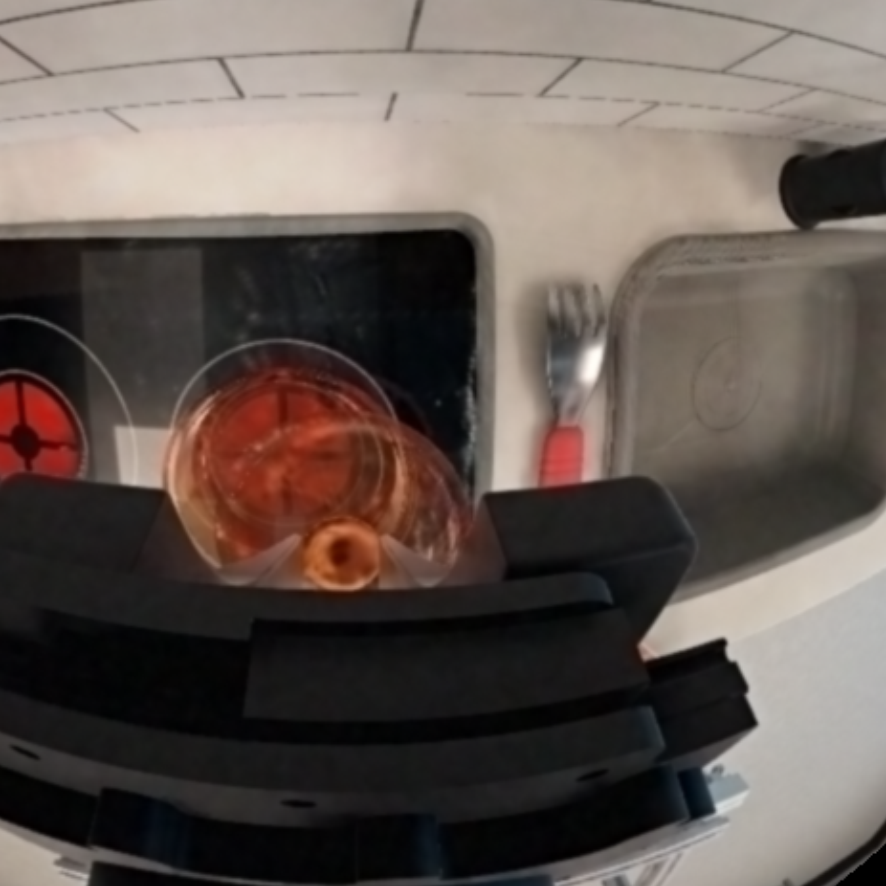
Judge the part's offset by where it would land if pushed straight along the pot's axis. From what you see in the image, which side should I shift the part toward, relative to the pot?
The left
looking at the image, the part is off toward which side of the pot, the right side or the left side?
the right side
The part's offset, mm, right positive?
19.5 mm
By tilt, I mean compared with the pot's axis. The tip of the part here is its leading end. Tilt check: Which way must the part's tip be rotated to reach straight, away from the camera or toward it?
The tip must be rotated 11° toward the camera.
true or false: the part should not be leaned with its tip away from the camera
true
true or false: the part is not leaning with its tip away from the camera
false
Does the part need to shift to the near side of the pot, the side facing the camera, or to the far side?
near
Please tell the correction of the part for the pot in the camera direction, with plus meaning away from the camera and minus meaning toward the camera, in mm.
-7.5 mm
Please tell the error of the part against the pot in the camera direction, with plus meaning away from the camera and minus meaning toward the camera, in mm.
+7.5 mm
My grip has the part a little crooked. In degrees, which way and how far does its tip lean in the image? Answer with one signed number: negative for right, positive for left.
-2°
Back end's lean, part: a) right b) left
b
